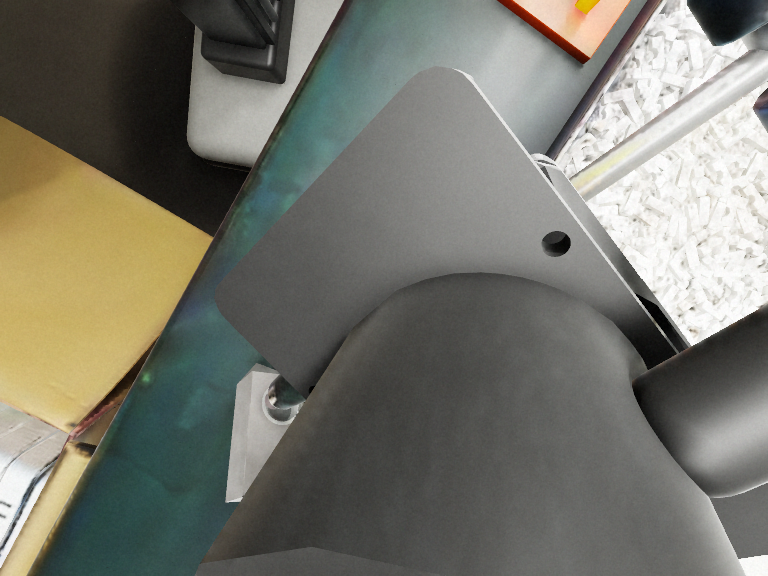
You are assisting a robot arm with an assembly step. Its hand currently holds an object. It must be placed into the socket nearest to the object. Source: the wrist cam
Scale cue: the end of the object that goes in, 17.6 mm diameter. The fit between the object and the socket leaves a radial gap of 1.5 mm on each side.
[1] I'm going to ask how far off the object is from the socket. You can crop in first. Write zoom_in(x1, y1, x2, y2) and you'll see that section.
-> zoom_in(210, 350, 330, 470)
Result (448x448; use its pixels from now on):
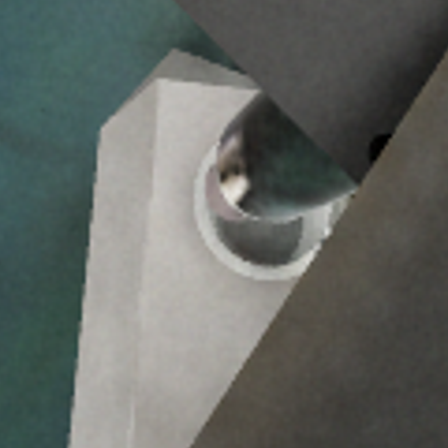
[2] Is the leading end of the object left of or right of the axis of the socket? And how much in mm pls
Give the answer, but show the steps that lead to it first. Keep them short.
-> Leading end at (229, 192), socket at (270, 199)
Gap along the axis ≈ 3.1 mm
Pushed straight in, it lands at (221, 197)
Its miss has a component of 48.4 px left
Scale that way ≈ 6.14 px/mm
Offset = 48.4 / 6.14 = 7.9 mm
Answer: Left, 7.9 mm
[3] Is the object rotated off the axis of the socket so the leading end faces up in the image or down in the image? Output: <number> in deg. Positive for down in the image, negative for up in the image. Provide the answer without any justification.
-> 9
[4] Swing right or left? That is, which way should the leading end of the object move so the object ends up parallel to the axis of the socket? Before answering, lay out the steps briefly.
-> Leading end at (229, 192)
10 mm back along its center line: (266, 166)
If it were straight, that would be at (255, 174)
The difference has a component of 11.1 px right
At about 6.4 px/mm, that's 11.1 / 6.4 = 1.7 mm
Its back end leans asin(1.7 / 10) = 10° that way, so its leading end points left
Answer: Right
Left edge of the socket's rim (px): (207, 187)
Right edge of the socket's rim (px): (330, 211)
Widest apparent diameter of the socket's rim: 133 px
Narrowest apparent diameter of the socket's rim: 124 px
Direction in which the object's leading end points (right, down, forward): [-0.71, 0.53, 0.47]
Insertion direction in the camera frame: [-0.58, 0.46, 0.67]
